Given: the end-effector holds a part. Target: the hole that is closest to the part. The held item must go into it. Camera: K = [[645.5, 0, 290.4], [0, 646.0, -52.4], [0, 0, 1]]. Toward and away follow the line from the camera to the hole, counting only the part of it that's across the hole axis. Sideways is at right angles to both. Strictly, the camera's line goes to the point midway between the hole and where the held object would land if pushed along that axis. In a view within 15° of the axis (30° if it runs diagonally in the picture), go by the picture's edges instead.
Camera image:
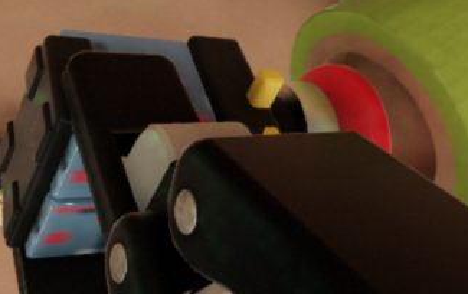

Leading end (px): (345, 142)
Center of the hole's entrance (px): (370, 127)
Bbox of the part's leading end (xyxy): [303, 70, 395, 219]
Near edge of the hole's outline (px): (413, 98)
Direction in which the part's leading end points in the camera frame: [0.82, 0.17, 0.55]
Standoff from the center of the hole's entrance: 9.3 mm
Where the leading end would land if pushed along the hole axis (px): (369, 126)
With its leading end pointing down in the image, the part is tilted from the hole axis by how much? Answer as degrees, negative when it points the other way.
24
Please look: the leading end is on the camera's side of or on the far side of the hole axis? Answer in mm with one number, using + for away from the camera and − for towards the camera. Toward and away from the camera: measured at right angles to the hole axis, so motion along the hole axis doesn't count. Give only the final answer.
0.4
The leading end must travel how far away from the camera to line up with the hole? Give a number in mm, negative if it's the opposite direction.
-0.4
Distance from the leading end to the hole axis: 0.5 mm
